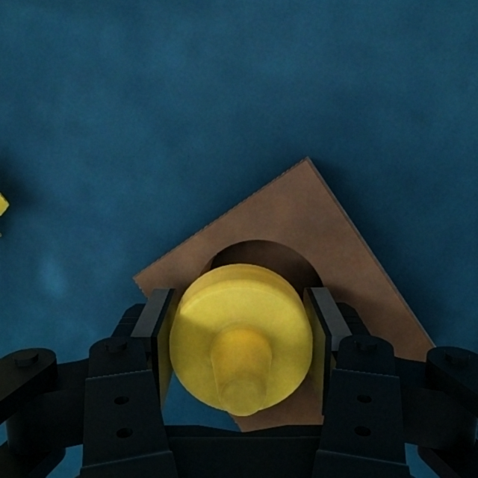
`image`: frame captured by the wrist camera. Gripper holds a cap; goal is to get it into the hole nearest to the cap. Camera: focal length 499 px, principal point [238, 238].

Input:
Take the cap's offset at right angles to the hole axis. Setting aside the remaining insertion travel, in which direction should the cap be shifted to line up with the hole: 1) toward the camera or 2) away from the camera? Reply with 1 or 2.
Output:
1
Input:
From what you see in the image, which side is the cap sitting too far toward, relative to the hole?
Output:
The left
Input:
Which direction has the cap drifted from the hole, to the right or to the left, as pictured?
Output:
It has drifted to the left.
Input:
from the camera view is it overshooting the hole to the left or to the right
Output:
to the left
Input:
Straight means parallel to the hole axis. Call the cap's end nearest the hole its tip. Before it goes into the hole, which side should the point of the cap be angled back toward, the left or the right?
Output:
It should be angled back toward the right.
